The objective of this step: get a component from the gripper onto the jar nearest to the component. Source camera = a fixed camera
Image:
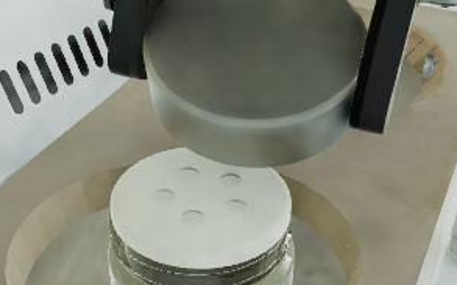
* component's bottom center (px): (259, 86)
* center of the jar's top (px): (201, 194)
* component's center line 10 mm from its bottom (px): (257, 50)
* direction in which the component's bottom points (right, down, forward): [-0.03, 0.54, 0.84]
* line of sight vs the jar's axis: 53°
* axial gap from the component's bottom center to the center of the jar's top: 22.6 mm
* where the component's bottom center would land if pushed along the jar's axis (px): (255, 173)
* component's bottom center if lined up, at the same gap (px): (200, 104)
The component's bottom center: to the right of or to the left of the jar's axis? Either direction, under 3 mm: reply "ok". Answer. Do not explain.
right
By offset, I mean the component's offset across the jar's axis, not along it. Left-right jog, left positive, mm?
11.9 mm
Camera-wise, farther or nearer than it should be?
Farther
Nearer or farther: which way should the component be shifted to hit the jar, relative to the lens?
Nearer
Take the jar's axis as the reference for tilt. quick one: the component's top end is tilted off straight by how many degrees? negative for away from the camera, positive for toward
+16°
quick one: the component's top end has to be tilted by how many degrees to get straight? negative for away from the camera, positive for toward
-16°
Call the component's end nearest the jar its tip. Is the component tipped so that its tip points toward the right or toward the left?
Its tip points toward the right.
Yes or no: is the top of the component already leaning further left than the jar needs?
yes
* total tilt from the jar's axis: 17°
